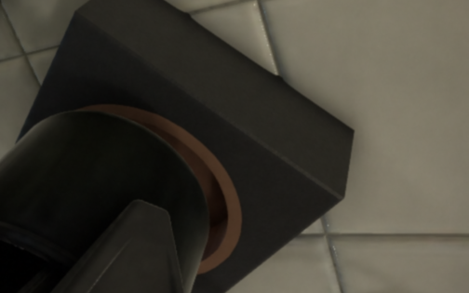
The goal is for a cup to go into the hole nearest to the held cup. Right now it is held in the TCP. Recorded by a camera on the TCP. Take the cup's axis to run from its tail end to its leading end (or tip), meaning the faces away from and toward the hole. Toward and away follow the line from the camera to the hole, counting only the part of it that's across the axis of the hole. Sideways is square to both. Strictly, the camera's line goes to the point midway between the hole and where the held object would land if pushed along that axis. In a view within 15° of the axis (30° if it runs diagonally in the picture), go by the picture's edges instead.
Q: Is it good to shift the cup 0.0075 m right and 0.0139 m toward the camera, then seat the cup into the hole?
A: No. That move goes the wrong way. Move the cup 0.0075 m right and 0.0139 m away from the camera. Then guide it straight in.
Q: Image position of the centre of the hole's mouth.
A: [133, 198]
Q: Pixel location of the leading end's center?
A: [113, 192]
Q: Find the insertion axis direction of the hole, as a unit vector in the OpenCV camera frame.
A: [0.41, -0.50, 0.76]
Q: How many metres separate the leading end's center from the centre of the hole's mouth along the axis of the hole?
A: 0.0159 m
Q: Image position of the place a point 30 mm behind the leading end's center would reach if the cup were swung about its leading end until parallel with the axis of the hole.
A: [71, 252]
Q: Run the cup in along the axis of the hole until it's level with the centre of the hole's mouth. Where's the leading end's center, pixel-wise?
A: [131, 165]
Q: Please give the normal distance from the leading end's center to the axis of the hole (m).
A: 0.0158 m
